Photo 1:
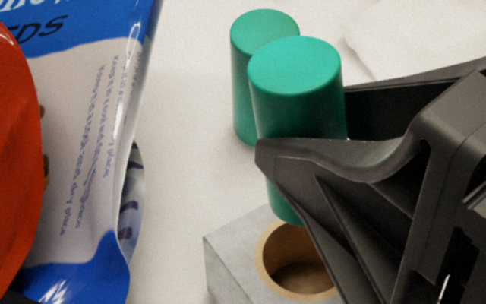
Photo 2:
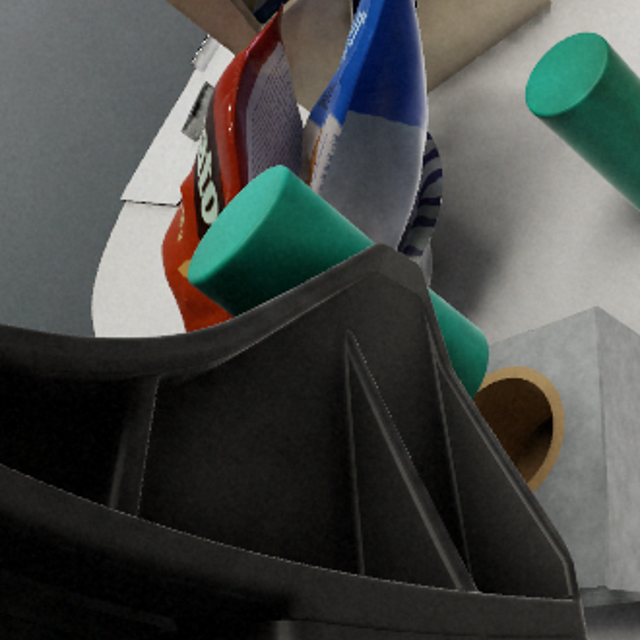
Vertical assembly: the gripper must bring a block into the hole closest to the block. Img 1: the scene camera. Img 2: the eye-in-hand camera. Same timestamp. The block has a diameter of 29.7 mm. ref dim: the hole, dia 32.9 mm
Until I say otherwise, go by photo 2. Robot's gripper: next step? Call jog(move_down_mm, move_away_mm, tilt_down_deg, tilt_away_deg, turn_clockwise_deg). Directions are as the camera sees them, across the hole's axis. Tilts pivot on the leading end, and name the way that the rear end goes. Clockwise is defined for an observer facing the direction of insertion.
jog(7.1, 0.9, 8, -7, 0)
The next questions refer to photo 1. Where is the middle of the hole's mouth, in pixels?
(306, 255)
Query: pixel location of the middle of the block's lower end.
(310, 196)
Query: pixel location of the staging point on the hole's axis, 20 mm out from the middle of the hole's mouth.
(308, 225)
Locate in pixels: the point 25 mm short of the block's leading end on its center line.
(303, 145)
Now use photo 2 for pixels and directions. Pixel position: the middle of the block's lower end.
(439, 380)
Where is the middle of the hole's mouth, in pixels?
(498, 437)
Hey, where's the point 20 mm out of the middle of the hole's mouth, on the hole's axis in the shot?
(445, 416)
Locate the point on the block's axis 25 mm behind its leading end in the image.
(360, 322)
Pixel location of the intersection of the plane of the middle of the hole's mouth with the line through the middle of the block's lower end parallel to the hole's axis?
(512, 413)
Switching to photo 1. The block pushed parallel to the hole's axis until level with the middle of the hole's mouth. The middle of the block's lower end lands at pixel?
(307, 239)
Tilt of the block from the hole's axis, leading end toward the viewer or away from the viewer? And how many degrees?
7.3 degrees toward
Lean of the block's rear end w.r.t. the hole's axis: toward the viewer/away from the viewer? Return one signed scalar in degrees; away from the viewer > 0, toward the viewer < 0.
7.3
